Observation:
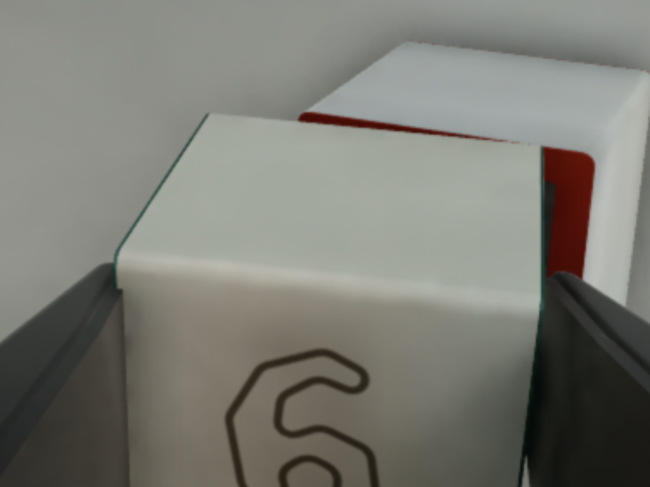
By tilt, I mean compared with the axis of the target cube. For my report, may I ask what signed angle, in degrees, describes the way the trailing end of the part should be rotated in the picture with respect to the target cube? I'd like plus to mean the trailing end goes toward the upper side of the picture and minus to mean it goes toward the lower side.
+3°
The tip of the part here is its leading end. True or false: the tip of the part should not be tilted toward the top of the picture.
True
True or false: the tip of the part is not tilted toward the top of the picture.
False
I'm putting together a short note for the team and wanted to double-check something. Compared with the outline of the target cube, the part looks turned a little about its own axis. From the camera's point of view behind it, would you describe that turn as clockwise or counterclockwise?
Clockwise
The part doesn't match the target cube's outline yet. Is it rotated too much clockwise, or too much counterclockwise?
It's rotated too much clockwise.
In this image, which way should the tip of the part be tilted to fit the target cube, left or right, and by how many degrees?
Right, 14 degrees
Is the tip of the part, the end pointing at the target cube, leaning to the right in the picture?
No
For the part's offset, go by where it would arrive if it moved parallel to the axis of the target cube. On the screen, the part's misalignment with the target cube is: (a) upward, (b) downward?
(a) upward
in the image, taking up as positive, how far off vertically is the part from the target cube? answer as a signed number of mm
+3 mm
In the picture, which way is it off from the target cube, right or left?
left
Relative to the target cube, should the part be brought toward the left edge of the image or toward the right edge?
It should be brought toward the right edge.
